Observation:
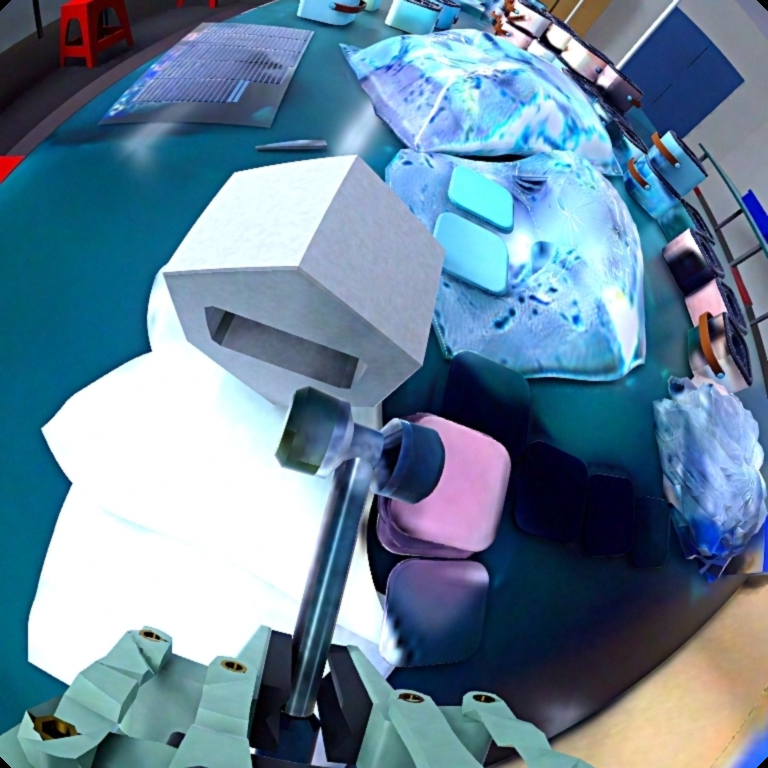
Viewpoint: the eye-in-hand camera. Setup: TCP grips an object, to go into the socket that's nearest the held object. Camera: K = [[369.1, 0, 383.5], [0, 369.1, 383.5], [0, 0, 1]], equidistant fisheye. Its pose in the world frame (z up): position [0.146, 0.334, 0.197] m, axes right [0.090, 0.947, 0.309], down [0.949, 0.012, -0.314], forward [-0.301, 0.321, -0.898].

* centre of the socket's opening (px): (282, 351)
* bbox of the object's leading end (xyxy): [302, 382, 435, 431]
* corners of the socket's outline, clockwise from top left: (201, 302), (371, 363), (349, 391), (211, 342)
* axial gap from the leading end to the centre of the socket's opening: 7.0 mm
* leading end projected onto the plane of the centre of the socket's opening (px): (374, 392)
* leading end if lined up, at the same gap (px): (275, 368)

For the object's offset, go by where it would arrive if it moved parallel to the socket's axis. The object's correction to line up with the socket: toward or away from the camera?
Toward

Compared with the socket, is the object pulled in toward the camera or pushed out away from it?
Pushed out

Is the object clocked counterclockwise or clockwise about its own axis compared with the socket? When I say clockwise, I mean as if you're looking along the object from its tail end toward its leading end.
clockwise

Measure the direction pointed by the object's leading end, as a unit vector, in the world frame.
[-0.95, 0.32, 0.02]

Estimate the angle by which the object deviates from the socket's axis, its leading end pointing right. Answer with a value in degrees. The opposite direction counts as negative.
-0.5

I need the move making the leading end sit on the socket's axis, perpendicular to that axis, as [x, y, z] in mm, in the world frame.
[-12.3, -34.9, 7.5]

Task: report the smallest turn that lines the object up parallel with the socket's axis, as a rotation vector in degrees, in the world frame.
[0, -1, -1]

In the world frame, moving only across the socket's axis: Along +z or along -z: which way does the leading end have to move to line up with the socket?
+z
